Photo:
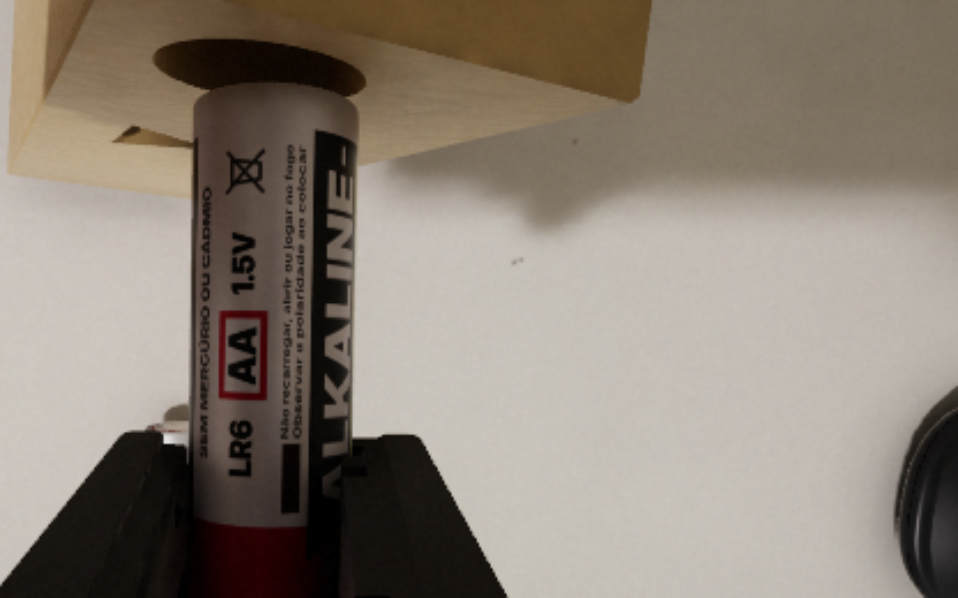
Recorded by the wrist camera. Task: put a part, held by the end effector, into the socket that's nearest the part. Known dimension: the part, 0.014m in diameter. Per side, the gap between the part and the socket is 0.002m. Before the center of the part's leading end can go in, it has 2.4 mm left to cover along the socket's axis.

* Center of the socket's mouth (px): (260, 74)
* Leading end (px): (276, 105)
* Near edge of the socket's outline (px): (261, 40)
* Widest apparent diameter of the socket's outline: 214 px
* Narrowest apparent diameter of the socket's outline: 59 px
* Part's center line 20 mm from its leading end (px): (272, 340)
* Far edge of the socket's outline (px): (259, 99)
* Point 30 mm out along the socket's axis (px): (233, 421)
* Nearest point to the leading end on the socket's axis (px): (258, 103)
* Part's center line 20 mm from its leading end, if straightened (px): (257, 338)
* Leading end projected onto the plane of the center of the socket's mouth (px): (278, 75)
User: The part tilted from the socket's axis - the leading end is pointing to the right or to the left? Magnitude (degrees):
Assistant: 4° left
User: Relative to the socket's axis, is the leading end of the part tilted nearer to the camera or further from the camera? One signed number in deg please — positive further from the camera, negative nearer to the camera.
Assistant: +5
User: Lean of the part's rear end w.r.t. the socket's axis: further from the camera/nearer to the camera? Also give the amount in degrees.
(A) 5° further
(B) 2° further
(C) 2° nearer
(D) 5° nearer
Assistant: D
